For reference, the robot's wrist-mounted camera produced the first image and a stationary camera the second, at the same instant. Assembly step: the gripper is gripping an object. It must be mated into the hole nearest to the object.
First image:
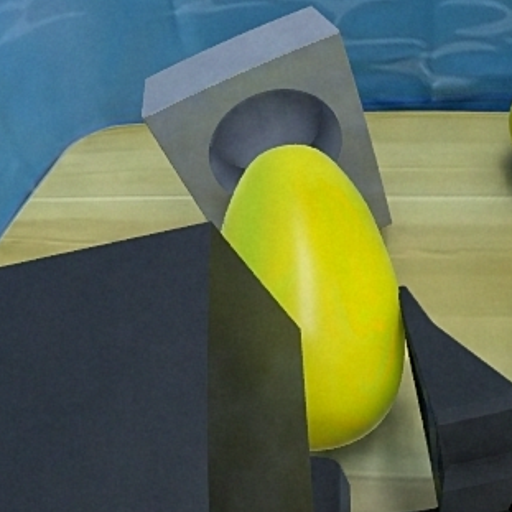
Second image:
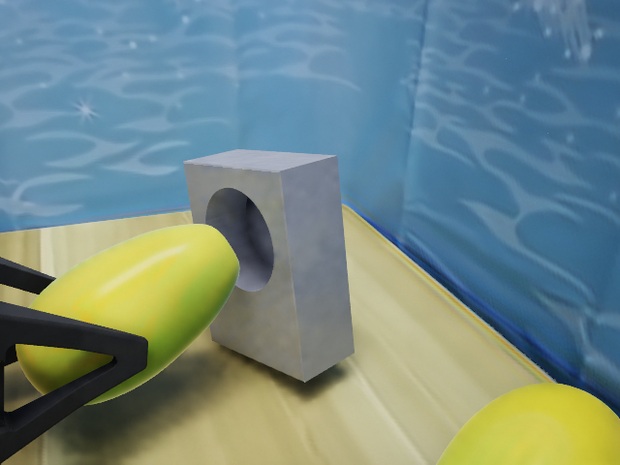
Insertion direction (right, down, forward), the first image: [-0.22, -0.62, 0.75]
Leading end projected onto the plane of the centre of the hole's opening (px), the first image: (283, 149)

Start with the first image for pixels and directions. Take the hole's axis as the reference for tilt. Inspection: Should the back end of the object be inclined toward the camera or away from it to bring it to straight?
The back end should be inclined 20° toward the camera.

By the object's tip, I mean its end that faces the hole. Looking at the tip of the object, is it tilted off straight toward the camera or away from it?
Toward
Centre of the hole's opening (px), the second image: (237, 240)
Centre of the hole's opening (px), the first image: (277, 150)
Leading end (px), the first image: (288, 161)
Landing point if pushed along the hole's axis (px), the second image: (241, 242)

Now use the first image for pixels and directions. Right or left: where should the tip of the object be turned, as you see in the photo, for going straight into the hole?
left

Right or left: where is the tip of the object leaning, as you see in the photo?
right
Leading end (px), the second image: (226, 247)
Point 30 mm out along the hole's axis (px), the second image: (191, 256)
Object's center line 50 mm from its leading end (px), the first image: (302, 275)
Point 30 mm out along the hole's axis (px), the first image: (293, 192)

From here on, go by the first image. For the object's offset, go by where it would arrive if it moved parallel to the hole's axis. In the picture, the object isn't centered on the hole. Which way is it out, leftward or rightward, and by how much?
Rightward, 2.7 mm
